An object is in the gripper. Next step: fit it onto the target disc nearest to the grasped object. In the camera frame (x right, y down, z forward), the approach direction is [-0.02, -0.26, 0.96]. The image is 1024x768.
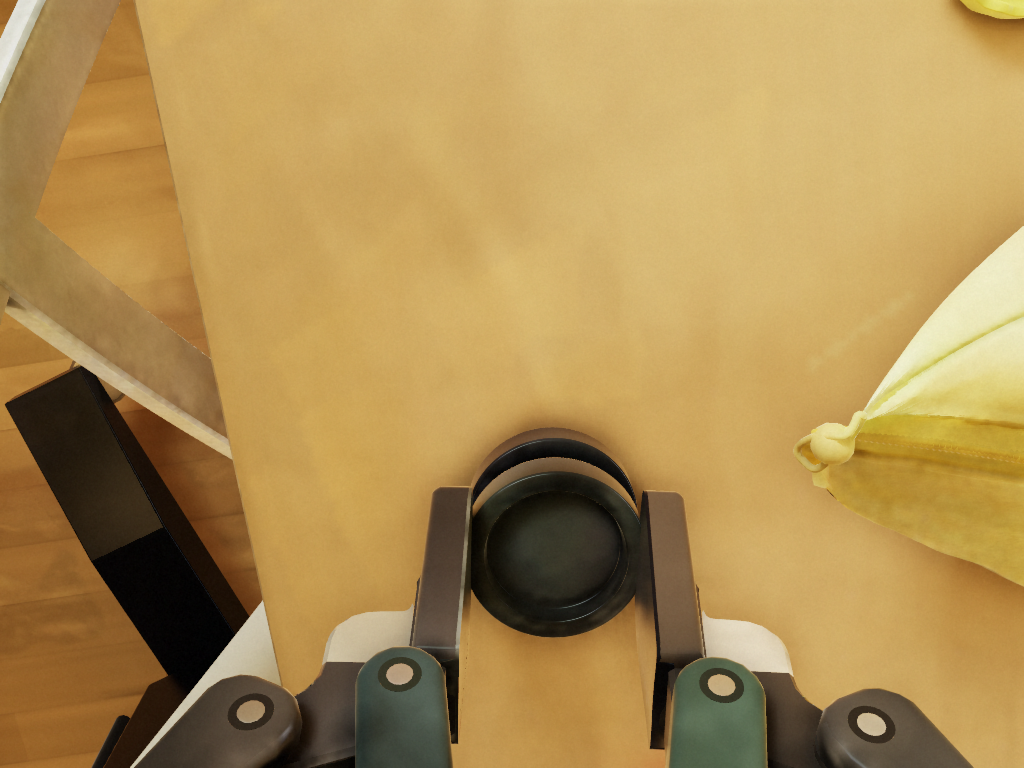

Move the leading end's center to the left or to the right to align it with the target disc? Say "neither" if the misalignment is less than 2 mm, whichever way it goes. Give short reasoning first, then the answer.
Leading end at (553,538), target disc at (552,520)
Gap along the axis ≈ 6.4 mm
Pushed straight on, it lands at (551,524)
Its miss has a component of 2.2 px to the left
Scale that way ≈ 5.45 px/mm
Offset = 2.2 / 5.45 = 0.4 mm
So: neither
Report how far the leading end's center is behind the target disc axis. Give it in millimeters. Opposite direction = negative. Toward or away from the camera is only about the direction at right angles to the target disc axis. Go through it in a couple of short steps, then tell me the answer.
Leading end at (553,538), target disc at (552,520)
Gap along the axis ≈ 6.4 mm
Pushed straight on, it lands at (551,524)
Its miss has a component of 3.8 px away from the viewer
Scale that way ≈ 5.06 px/mm
Offset = 3.8 / 5.06 = 0.8 mm
So: +0.8
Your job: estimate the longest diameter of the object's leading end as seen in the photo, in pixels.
177 px
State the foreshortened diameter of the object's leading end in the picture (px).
160 px
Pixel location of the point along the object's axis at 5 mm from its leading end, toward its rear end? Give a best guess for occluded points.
(554,551)
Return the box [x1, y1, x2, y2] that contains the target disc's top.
[467, 439, 637, 598]
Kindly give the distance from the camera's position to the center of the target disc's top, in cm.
19.6 cm
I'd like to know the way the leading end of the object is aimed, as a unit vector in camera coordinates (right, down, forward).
[-0.01, -0.30, 0.95]
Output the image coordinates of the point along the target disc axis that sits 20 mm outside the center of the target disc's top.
(560,567)
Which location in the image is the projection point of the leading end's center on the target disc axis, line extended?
(555,534)
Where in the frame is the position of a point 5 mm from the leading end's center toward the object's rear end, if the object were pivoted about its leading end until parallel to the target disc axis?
(555,550)
